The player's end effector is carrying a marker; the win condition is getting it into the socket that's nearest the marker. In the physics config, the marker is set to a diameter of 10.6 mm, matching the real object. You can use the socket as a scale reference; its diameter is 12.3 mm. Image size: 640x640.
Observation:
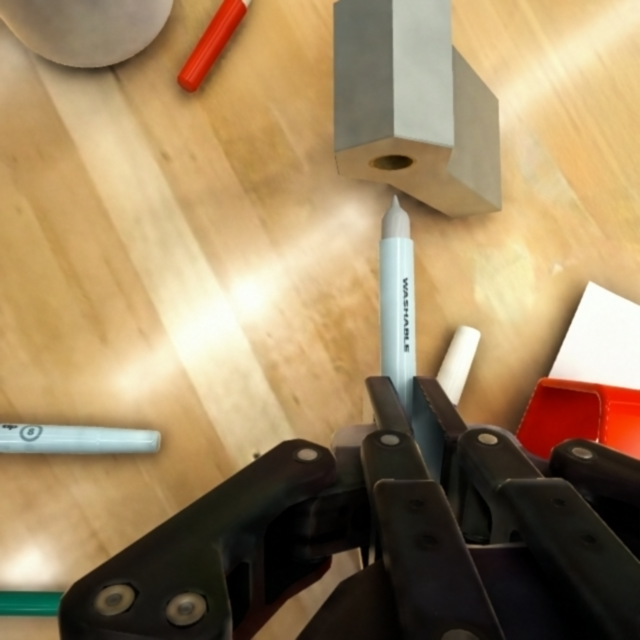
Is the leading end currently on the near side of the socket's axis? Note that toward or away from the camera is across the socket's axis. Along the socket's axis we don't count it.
no
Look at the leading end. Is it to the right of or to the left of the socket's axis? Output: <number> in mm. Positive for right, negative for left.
1
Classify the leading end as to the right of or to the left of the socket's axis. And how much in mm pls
right, 1 mm
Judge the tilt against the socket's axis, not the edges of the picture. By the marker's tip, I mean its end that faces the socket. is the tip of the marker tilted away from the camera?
yes
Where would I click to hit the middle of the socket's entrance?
(392, 162)
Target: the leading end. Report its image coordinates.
(394, 195)
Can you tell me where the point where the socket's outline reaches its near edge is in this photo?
(392, 155)
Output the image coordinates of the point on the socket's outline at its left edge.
(372, 163)
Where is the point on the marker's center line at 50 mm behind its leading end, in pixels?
(397, 358)
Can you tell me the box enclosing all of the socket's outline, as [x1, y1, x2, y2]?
[372, 155, 413, 170]
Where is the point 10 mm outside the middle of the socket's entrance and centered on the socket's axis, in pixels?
(392, 195)
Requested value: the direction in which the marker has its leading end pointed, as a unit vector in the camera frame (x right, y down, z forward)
[0.00, -0.99, 0.13]
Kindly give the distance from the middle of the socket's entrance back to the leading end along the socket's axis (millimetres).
9 mm
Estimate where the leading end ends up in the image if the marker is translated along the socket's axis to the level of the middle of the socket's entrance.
(394, 167)
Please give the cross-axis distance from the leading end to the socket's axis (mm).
4 mm
